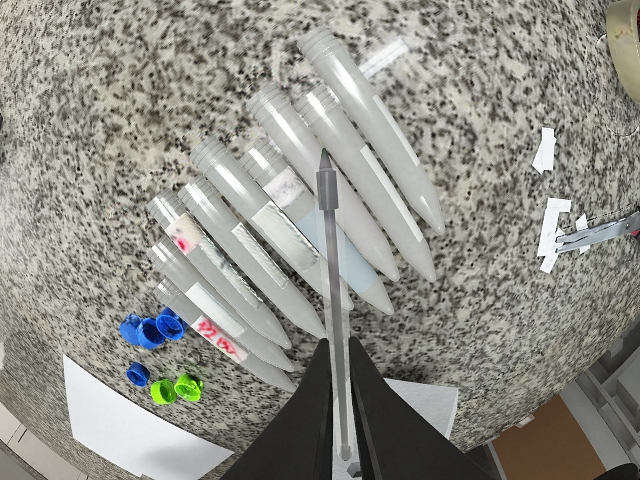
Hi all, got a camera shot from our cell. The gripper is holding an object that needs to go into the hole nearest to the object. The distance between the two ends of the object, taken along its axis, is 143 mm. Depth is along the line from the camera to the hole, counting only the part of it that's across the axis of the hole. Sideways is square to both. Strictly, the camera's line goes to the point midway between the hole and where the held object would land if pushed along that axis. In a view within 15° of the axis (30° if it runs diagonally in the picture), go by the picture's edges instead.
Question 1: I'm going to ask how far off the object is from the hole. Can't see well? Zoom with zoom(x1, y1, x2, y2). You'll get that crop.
zoom(290, 380, 390, 480)
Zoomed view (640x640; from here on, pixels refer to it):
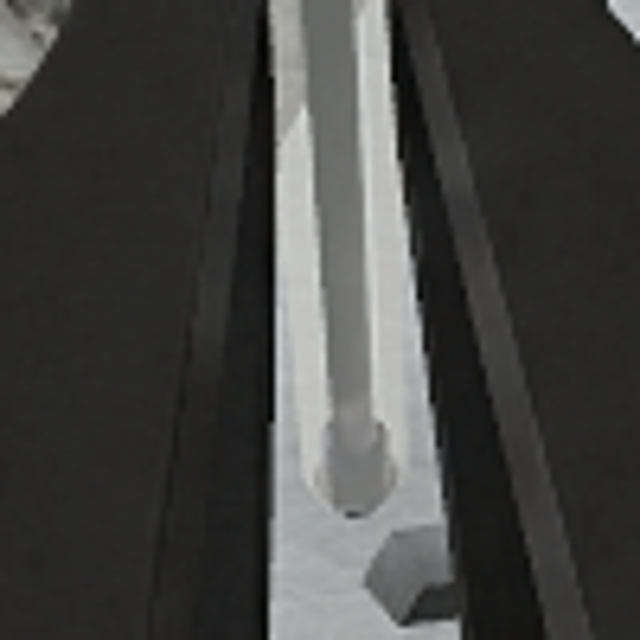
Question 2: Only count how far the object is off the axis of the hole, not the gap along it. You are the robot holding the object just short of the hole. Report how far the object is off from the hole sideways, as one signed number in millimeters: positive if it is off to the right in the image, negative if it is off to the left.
-2 mm
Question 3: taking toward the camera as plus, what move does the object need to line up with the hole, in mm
+4 mm
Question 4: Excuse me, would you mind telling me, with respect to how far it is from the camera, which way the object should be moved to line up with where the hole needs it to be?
Nearer the camera
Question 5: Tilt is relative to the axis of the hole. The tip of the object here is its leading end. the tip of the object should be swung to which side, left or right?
right
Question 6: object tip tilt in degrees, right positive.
-12
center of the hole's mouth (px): [428, 573]
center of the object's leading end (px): [356, 488]
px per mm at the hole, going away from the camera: 9.9
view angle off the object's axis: 31°
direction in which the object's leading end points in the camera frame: [0.08, 0.96, 0.27]
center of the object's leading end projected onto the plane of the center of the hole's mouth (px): [391, 548]
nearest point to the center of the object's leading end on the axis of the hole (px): [395, 515]
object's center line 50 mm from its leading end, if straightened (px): [181, 169]
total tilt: 13°
